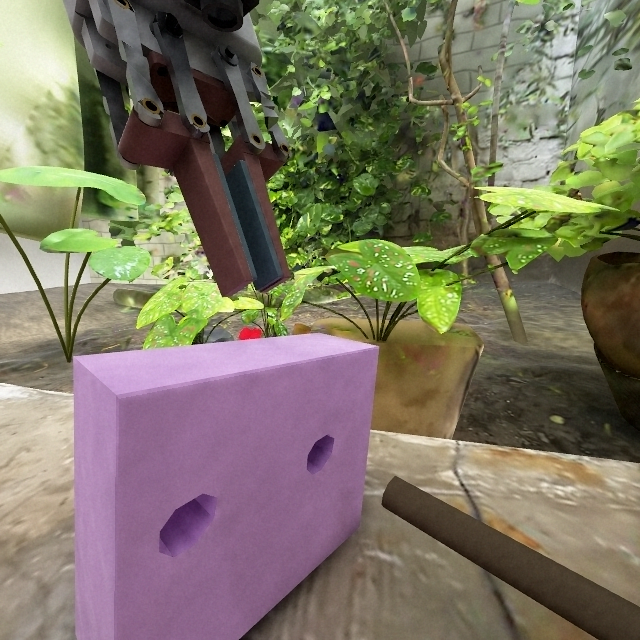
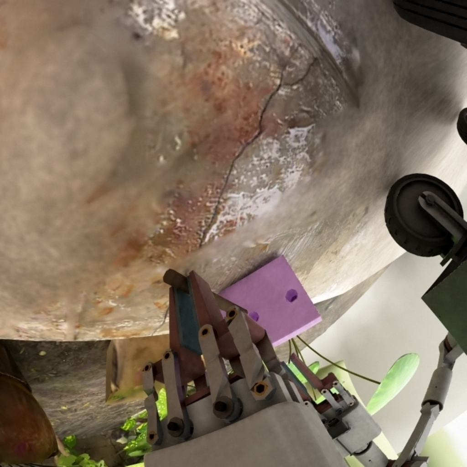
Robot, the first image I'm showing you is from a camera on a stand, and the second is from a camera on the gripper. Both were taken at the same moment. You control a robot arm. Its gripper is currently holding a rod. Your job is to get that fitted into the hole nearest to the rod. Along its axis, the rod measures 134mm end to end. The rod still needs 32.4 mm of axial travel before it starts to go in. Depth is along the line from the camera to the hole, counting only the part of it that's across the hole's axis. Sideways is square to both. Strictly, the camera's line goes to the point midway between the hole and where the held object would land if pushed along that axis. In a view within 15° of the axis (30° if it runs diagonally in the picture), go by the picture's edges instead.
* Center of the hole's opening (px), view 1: (321, 453)
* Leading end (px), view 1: (389, 490)
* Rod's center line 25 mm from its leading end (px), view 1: (463, 533)
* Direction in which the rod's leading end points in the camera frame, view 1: [-0.77, -0.19, 0.61]
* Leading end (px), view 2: (243, 313)
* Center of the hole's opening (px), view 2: (252, 317)
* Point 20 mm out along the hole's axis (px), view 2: (247, 315)
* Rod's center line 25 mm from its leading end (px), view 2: (234, 309)
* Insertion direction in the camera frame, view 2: [0.39, 0.46, 0.80]
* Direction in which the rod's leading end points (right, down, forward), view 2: [0.44, 0.47, 0.76]
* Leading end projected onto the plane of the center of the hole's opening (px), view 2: (252, 318)
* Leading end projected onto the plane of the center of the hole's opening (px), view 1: (321, 453)
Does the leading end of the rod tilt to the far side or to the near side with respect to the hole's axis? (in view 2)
Near side
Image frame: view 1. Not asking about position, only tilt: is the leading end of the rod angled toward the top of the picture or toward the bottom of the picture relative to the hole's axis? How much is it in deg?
Up, 1 degree
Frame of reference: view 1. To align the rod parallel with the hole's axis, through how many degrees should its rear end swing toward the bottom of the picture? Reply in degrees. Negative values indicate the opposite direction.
-1
